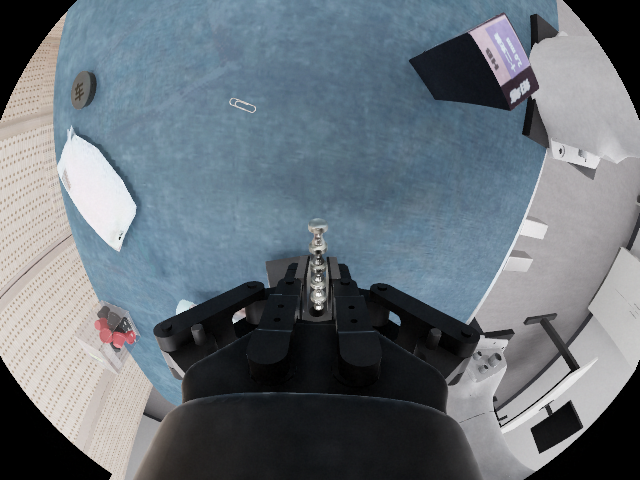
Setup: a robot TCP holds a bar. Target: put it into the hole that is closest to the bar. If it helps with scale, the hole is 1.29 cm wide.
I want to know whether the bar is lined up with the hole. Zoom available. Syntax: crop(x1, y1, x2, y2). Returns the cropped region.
crop(270, 250, 370, 350)
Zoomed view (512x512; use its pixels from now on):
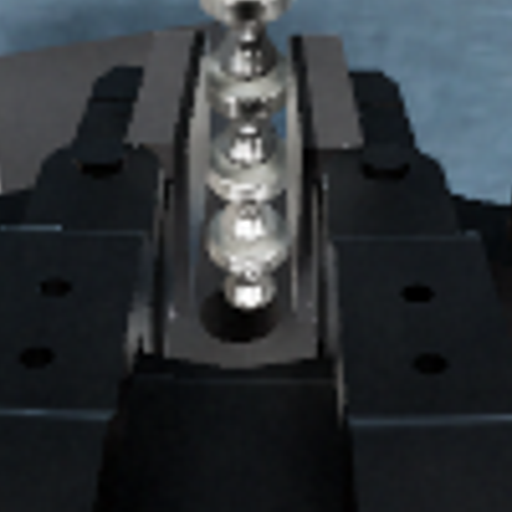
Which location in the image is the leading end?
(249, 294)
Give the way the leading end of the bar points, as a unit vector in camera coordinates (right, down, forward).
[0.00, 0.82, 0.57]
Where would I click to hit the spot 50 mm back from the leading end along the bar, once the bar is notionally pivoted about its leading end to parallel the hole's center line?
(246, 28)
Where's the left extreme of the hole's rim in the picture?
(198, 314)
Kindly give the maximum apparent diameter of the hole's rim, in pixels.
81 px
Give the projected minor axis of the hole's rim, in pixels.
57 px
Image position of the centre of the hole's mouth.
(239, 313)
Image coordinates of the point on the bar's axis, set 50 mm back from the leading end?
(247, 52)
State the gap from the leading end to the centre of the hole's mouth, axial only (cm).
0.27 cm
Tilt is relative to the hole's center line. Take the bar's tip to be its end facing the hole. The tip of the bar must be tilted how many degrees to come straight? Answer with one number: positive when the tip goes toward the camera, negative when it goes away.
+6°
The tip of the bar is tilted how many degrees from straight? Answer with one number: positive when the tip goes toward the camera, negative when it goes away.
-6°
